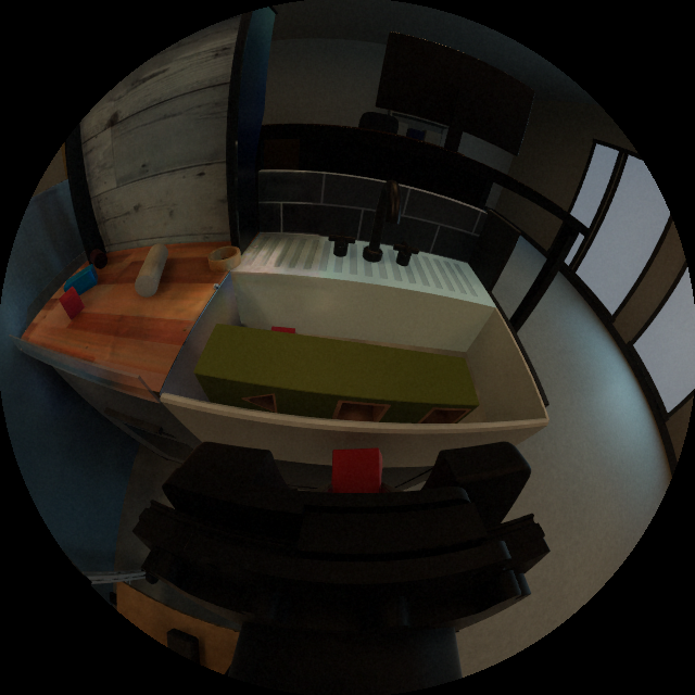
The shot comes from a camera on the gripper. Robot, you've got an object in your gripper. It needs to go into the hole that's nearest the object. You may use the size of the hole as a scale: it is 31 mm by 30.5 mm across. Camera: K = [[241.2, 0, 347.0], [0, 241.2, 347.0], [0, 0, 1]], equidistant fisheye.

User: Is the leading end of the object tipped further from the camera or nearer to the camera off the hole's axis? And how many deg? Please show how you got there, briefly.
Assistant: If it were straight, the object would be seen about 74° from end-on
It's seen about 78° from end-on
Its back end leans 78 - 74 = 4° further from the camera, so its leading end points nearer to the camera
=> 4 deg nearer
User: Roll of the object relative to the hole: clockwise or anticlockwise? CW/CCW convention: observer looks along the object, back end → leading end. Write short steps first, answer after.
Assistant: Across its leading end, its midline runs from (337, 453) to (380, 451)
Matched to the hole, that would run from (337, 451) to (379, 453)
So it's rolled about 23° anticlockwise
=> anticlockwise
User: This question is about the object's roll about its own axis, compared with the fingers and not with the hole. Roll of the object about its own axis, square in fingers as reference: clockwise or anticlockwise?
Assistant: anticlockwise
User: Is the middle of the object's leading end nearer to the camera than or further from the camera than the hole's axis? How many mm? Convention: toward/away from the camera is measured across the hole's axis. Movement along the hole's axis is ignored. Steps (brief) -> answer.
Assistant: Leading end at (359, 452), hole at (359, 413)
Gap along the axis ≈ 32.5 mm
Pushed straight in, it lands at (358, 409)
Its miss has a component of 4.0 px nearer to the camera
Scale that way ≈ 0.59 px/mm
Offset = 4.0 / 0.59 = 6.8 mm
=> 6.8 mm nearer
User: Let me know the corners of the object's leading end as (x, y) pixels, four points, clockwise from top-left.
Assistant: (332, 448), (378, 447), (382, 455), (342, 457)
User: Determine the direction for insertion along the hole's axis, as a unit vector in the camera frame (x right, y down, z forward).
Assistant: [0.02, -0.75, 0.66]
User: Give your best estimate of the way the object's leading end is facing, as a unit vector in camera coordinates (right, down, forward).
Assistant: [0.02, -0.80, 0.60]
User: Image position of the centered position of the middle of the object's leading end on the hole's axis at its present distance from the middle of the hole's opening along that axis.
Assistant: (359, 455)
